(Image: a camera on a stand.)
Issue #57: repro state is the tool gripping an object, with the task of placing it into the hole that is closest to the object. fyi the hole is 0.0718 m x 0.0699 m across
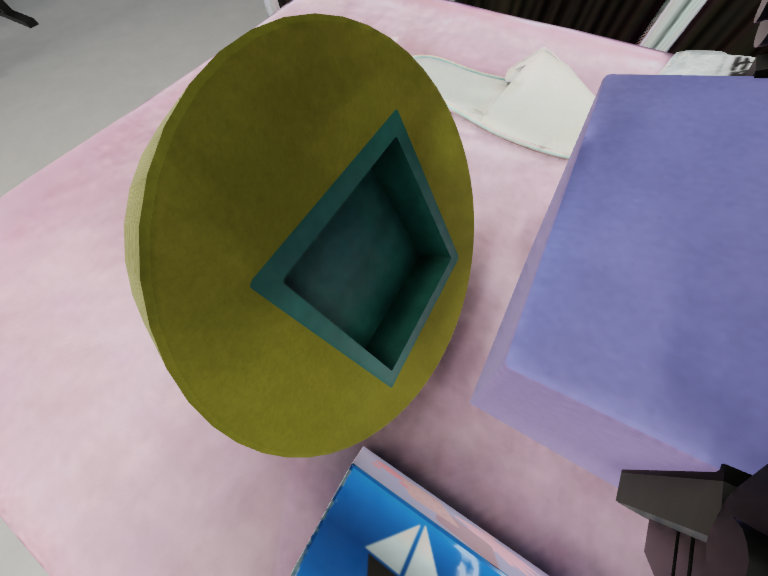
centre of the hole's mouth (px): [394, 266]
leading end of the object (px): [517, 281]
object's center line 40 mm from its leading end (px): [704, 336]
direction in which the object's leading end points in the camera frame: [-0.85, -0.33, 0.41]
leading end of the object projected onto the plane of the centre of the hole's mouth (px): [389, 262]
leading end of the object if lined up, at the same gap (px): [519, 285]
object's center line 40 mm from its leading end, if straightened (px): [744, 313]

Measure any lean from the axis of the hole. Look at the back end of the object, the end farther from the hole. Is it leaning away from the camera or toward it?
Away

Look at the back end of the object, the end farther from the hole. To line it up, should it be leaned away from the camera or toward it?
Toward it

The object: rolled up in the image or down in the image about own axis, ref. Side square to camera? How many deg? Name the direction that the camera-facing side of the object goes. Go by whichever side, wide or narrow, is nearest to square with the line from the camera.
up, 30.7°

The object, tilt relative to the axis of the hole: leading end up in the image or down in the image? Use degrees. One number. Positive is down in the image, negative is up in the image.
-9.1

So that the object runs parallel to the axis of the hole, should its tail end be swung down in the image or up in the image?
up

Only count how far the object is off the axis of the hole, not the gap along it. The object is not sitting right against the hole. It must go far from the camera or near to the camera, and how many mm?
Far from the camera, by 3.6 mm.

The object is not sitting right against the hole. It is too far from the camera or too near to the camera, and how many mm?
Too near to the camera, by 3.6 mm.

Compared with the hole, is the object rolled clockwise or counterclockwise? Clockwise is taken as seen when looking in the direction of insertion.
counterclockwise

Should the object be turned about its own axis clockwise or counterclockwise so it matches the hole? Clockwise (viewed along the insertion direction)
clockwise

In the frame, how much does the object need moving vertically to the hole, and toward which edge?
1.3 mm, toward the bottom edge

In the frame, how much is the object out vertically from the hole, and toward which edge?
1.3 mm, toward the top edge
